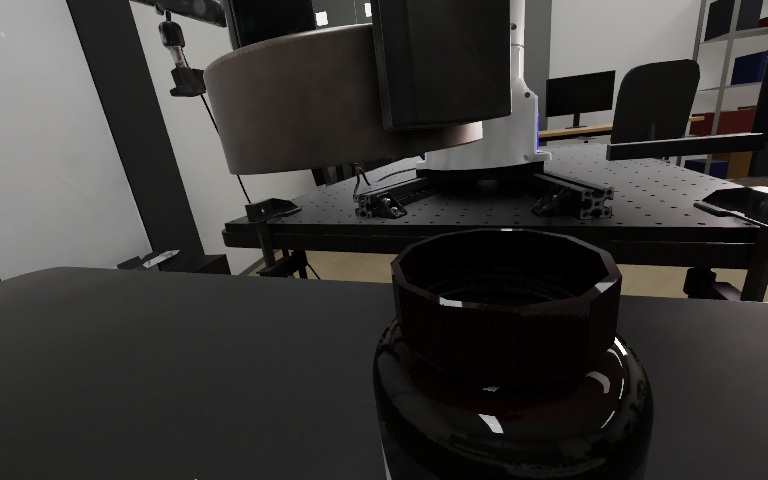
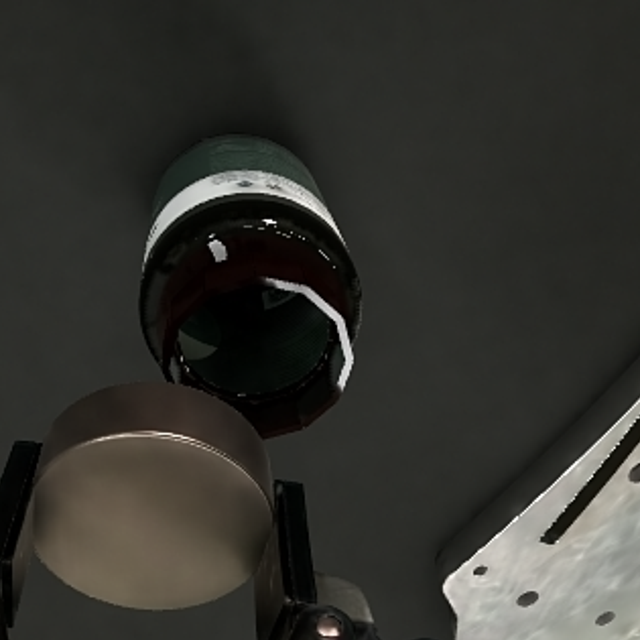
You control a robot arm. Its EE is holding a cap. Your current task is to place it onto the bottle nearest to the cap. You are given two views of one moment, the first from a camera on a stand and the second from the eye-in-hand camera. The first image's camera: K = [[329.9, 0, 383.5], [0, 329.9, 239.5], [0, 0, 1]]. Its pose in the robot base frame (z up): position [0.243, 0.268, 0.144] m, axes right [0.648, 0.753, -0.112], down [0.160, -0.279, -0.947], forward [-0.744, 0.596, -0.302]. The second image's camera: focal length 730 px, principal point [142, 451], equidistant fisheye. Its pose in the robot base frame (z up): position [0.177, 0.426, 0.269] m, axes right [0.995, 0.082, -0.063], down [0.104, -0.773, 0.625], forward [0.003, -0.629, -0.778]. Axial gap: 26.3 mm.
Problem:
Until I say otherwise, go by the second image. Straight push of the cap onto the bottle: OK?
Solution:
Not yet. Shift the cap 2.6 cm to the right and 1.4 cm toward the viewer. Then slide it straight on.
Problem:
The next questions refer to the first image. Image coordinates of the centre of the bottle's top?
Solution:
[494, 257]
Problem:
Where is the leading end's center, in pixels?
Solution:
[357, 153]
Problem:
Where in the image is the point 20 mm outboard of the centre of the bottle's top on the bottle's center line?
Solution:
[492, 170]
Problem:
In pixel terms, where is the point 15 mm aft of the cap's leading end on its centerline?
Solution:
[347, 82]
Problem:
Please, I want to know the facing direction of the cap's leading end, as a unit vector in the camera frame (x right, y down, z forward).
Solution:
[0.13, 0.94, 0.31]
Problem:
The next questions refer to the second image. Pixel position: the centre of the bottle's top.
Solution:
[258, 364]
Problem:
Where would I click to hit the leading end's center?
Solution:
[153, 477]
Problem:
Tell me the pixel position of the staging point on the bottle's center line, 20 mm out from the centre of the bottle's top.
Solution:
[264, 411]
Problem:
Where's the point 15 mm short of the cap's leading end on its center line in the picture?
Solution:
[149, 523]
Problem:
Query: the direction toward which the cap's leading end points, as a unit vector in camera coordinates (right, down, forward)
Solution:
[0.07, -0.64, 0.77]
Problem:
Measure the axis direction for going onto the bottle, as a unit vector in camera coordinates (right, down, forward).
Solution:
[0.06, -0.63, 0.78]
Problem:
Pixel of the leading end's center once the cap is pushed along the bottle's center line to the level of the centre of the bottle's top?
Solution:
[158, 411]
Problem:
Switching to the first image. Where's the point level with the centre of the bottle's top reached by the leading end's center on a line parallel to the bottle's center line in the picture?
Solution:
[372, 261]
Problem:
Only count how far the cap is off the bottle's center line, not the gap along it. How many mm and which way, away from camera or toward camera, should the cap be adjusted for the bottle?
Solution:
3 mm toward the camera.
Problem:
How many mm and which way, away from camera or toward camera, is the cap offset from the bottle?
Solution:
3 mm away from the camera.
